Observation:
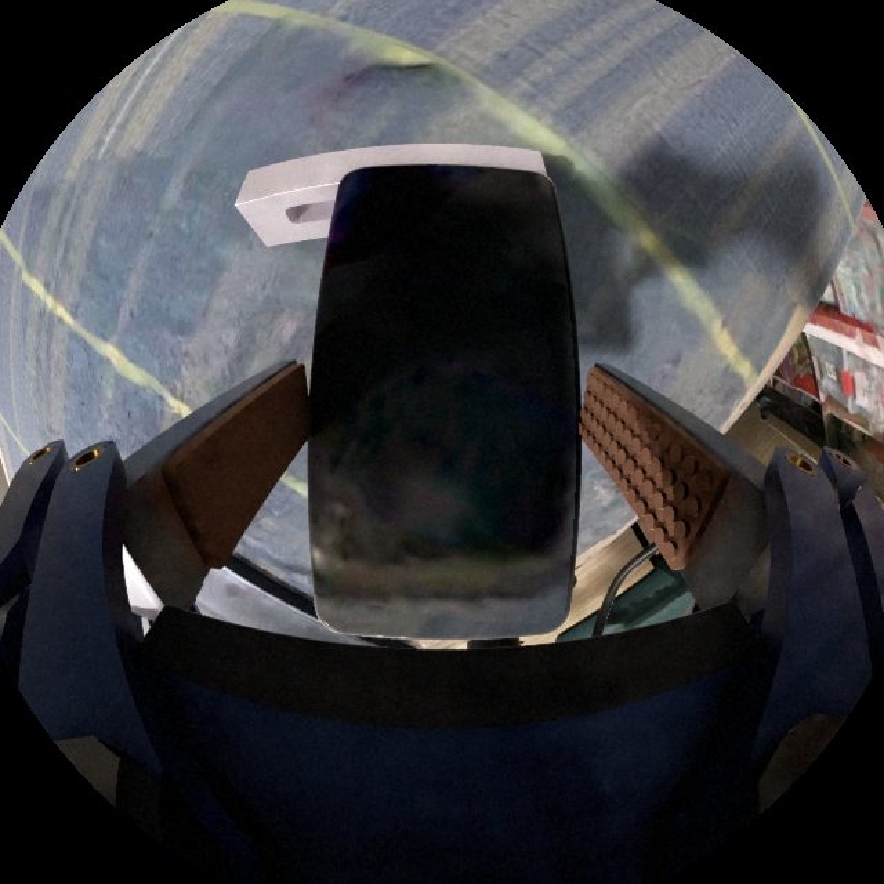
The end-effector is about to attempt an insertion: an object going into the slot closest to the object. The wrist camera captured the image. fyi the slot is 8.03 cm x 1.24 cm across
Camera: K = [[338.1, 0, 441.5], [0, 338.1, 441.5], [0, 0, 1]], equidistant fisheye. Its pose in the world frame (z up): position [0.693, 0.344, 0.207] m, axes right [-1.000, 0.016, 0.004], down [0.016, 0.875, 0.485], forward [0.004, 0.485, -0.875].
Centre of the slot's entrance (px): (373, 205)
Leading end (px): (447, 169)
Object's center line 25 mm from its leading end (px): (447, 217)
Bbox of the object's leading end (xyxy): [351, 165, 543, 184]
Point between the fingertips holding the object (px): (445, 383)
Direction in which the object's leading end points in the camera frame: [0.01, -1.00, 0.02]
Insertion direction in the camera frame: [0.00, -1.00, 0.06]
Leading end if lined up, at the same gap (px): (372, 209)
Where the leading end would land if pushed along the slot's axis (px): (447, 164)
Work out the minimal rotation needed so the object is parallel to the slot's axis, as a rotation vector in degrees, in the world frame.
[2, 0, 1]
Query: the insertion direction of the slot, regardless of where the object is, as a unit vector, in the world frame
[-0.01, -0.84, -0.54]
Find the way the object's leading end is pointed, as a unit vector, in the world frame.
[-0.03, -0.86, -0.50]
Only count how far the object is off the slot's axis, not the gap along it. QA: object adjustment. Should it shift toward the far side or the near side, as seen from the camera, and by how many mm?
Far side, 26 mm
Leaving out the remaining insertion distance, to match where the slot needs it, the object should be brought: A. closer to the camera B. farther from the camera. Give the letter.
B
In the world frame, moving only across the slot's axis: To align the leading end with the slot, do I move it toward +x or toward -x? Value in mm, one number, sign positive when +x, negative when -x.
31
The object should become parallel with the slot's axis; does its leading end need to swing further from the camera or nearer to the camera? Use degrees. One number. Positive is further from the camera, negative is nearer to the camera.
2
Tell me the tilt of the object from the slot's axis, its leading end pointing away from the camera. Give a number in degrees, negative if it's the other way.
-2
